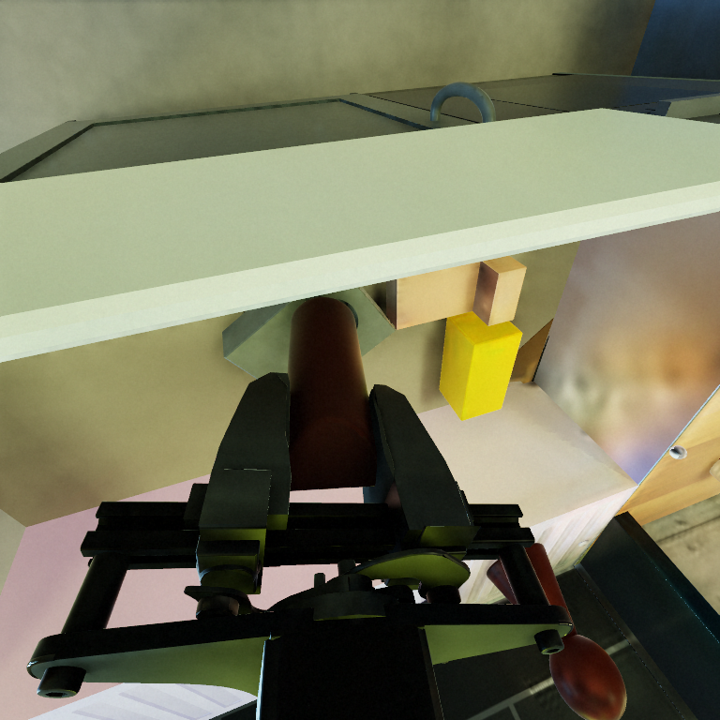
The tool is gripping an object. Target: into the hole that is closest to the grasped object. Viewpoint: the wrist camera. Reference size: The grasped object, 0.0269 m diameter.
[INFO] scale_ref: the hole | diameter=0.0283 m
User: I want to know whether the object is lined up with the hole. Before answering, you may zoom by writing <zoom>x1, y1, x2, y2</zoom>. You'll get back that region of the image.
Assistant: <zoom>140, 230, 490, 580</zoom>
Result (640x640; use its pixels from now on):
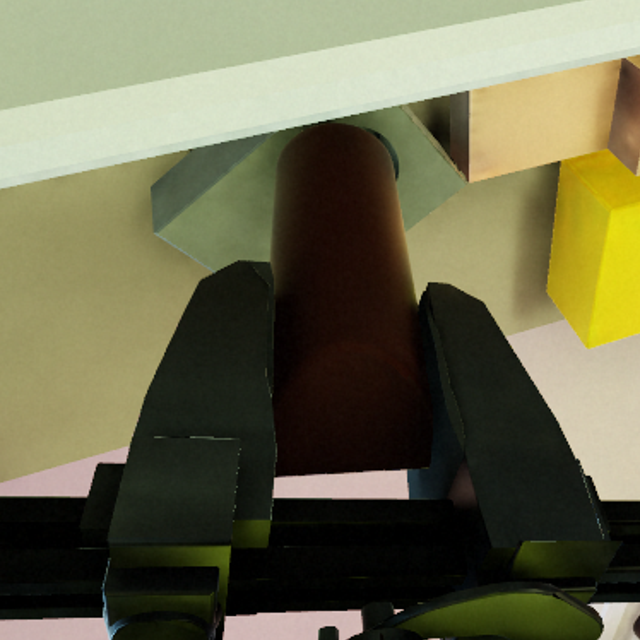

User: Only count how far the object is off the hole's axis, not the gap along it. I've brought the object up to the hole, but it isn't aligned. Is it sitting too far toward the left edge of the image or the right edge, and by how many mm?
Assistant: The left edge, 1 mm

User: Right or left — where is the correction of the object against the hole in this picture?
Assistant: Right

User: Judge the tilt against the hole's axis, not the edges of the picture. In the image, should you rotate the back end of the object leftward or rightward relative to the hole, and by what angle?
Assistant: Rightward, 11°

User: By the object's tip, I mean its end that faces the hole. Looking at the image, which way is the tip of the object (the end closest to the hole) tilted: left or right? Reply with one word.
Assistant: right

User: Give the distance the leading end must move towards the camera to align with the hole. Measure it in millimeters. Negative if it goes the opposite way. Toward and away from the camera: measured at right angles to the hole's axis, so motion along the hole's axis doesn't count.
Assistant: -7

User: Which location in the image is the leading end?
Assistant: (335, 172)

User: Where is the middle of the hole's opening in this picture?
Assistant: (343, 177)

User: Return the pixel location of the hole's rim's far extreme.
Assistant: (361, 218)

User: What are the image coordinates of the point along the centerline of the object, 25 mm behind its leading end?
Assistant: (338, 243)

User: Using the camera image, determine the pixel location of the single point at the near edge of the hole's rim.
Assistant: (323, 131)

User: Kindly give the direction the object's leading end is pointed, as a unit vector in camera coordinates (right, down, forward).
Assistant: [-0.11, -0.64, 0.76]

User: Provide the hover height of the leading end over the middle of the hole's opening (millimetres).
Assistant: 6

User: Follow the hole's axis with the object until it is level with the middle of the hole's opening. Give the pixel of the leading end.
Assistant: (329, 159)

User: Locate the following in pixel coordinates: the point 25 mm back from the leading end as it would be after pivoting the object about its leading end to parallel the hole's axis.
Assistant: (364, 239)

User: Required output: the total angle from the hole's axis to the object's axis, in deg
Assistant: 12
